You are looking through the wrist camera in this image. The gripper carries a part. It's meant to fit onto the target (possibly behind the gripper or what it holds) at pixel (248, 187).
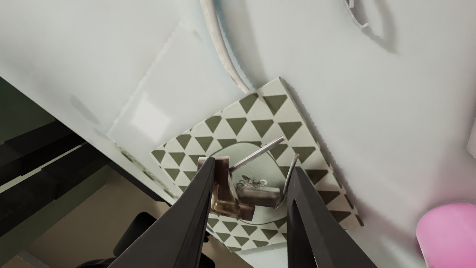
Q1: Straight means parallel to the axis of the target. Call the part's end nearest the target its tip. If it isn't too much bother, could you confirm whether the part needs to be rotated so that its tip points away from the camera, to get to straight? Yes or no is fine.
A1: No

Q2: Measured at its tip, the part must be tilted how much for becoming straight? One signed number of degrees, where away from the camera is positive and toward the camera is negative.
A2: -5°

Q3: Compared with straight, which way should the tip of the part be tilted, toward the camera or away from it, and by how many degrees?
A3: Toward the camera, 5°

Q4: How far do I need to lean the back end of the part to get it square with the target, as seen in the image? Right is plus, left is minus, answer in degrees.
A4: -13°

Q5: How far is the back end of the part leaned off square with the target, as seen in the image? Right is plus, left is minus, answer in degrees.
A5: 13°

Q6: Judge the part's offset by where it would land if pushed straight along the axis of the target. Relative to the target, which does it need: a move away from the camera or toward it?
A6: away
